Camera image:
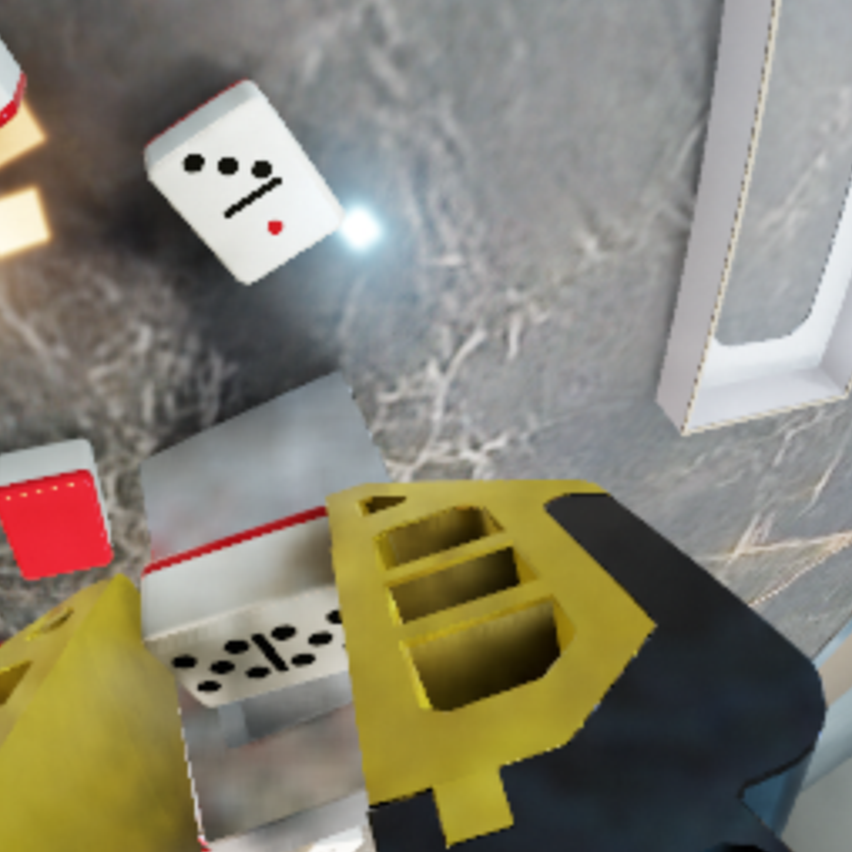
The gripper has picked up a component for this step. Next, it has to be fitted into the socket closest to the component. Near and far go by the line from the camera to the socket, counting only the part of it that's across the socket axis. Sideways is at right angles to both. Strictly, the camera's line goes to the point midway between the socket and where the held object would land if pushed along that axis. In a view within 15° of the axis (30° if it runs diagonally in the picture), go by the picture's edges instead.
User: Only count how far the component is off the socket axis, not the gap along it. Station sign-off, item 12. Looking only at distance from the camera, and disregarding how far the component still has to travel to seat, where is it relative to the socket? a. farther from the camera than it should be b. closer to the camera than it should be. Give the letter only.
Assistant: b
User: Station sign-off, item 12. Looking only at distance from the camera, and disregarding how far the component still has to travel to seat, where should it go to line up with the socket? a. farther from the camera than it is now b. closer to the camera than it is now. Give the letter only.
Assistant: a
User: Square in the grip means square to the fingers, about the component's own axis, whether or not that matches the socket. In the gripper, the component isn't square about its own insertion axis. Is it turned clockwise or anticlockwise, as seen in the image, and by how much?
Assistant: clockwise, 2°
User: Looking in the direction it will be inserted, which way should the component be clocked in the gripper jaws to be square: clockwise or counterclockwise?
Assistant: Counterclockwise
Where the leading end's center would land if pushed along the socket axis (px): (320, 684)
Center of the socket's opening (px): (305, 669)
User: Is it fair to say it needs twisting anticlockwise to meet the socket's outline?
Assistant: Yes
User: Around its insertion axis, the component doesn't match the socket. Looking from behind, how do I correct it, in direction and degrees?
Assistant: Counter-clockwise by 7°
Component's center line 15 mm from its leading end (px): (254, 597)
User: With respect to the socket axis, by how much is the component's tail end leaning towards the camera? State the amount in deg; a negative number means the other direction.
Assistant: -1
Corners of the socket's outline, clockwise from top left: (207, 662), (382, 588), (415, 676), (227, 751)
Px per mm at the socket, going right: 6.0
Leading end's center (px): (291, 648)
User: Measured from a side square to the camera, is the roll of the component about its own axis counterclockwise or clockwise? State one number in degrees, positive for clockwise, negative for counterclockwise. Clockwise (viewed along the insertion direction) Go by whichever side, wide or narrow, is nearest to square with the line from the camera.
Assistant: 23
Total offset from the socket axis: 0.004 m
